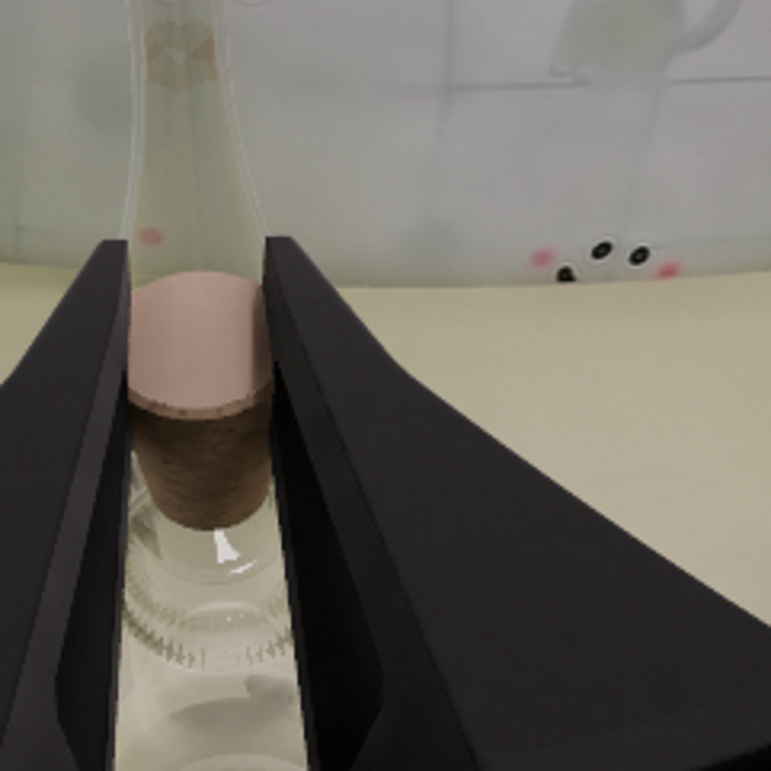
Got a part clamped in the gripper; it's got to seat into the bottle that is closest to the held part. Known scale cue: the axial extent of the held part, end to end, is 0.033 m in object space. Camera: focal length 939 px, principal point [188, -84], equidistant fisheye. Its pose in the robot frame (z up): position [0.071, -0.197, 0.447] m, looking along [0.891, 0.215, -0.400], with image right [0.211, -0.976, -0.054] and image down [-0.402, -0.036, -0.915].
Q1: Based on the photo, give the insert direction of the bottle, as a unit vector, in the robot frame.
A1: [0.00, 0.00, -1.00]
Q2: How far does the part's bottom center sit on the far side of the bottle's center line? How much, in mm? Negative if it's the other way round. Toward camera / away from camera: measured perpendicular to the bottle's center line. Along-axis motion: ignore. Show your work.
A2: Bottom at [209, 483], bottle at [215, 538]
Gap along the axis ≈ 2.6 mm
Pushed straight in, it lands at [210, 492]
Its miss has a component of 46.8 px further from the camera
Scale that way ≈ 5.92 px/mm
Offset = 46.8 / 5.92 = 7.9 mm
=> +7.9
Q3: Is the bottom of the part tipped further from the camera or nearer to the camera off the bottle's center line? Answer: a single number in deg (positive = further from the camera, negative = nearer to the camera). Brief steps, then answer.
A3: If it were straight, the part would be seen about 32° from end-on
It's seen about 31° from end-on
Its top leans 32 - 31 = 1° nearer to the camera, so its bottom points further from the camera
=> +1
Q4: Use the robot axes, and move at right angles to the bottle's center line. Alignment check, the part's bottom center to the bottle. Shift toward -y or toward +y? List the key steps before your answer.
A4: Move to the right ≈ 0.3 mm, along [0.26, -0.97, 0.00]
Move further from the camera ≈ -7.9 mm, along [0.97, 0.26, 0.00]
y: 0.3 × -0.97 + -7.9 × 0.26 = -2.3 mm
=> -y
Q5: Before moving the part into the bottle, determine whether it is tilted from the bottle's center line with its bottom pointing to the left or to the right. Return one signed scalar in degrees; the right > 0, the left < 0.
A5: 0
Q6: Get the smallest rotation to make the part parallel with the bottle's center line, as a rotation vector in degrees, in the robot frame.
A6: [0, 1, 0]
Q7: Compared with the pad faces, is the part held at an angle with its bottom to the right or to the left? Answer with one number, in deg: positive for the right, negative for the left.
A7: +3
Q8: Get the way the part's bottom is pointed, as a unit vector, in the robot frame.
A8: [0.01, 0.00, -1.00]
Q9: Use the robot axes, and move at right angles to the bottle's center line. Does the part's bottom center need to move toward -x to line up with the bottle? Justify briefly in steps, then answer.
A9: Move to the right ≈ 0.3 mm, along [0.26, -0.97, 0.00]
Move further from the camera ≈ -7.9 mm, along [0.97, 0.26, 0.00]
x: 0.3 × 0.26 + -7.9 × 0.97 = -7.6 mm
=> Yes
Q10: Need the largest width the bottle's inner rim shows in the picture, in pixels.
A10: 164
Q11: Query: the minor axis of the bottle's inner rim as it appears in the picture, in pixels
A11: 133
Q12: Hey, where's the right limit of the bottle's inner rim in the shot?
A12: [298, 531]
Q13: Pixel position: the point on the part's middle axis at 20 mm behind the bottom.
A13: [203, 403]
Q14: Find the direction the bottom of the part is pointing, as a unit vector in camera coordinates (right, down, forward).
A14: [0.05, 0.91, 0.41]
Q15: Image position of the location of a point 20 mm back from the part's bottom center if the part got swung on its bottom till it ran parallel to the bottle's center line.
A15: [203, 401]
